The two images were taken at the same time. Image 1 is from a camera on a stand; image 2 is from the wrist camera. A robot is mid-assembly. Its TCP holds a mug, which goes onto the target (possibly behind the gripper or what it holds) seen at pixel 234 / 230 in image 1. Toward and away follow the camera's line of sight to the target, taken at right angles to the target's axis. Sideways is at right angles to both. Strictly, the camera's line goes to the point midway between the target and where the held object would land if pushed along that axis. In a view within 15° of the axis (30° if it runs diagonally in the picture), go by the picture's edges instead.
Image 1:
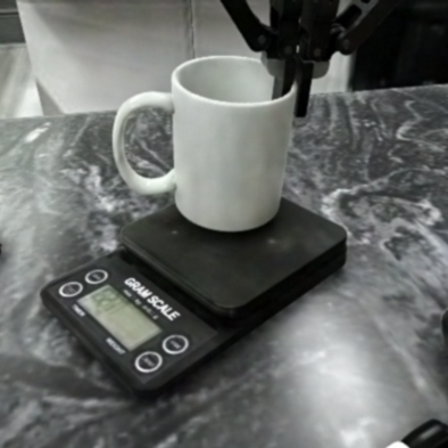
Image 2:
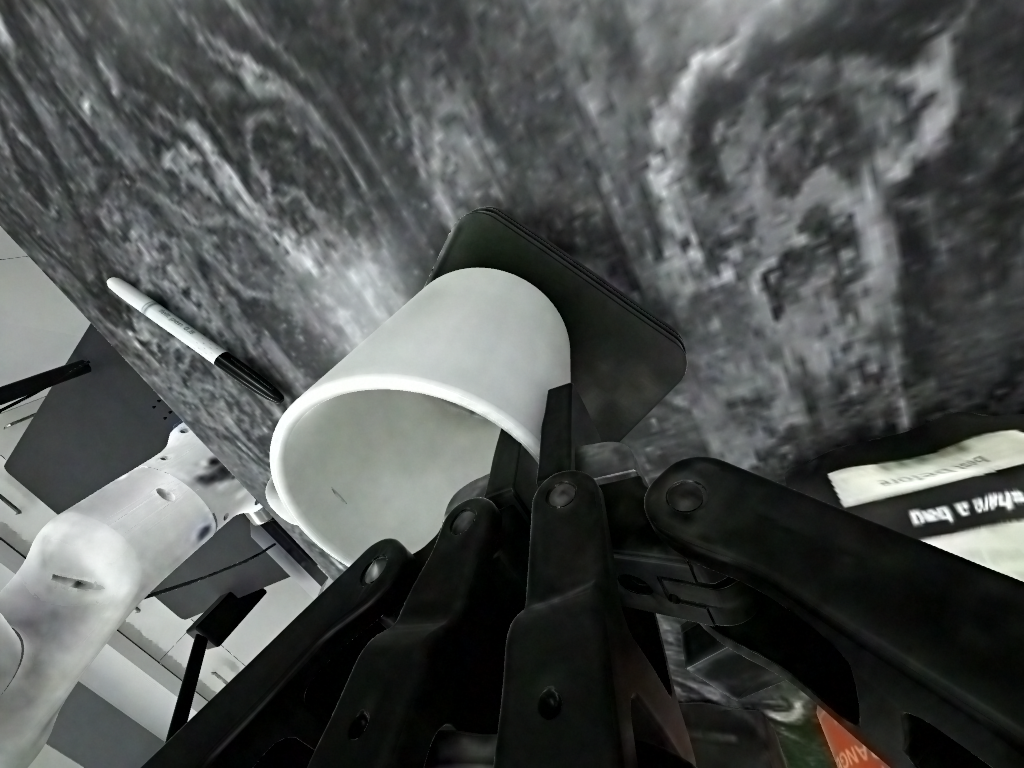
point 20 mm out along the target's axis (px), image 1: (233,207)
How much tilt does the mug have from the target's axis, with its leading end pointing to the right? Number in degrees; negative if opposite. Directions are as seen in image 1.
-4
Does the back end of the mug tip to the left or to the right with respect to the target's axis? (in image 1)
right
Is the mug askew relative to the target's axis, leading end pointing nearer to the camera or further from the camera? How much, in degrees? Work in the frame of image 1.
further, 5 degrees
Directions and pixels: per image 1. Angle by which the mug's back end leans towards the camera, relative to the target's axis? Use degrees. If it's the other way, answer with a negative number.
5
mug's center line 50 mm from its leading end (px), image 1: (231,142)
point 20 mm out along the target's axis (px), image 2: (504,403)
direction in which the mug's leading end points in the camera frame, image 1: [-0.08, 0.77, 0.64]
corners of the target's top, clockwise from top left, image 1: (111,229), (237,174), (356,231), (229,315)
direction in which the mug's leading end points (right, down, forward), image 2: [0.13, -0.51, 0.85]
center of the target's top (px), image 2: (514,383)
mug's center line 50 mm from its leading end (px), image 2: (459,411)
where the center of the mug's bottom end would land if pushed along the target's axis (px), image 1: (227,213)
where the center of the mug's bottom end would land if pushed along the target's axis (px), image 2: (492,342)
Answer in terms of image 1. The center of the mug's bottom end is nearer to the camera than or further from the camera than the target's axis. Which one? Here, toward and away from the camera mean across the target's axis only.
further
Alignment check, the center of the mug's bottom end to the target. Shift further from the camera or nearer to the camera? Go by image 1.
nearer
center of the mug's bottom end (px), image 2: (485,351)
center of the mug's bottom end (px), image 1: (227,200)
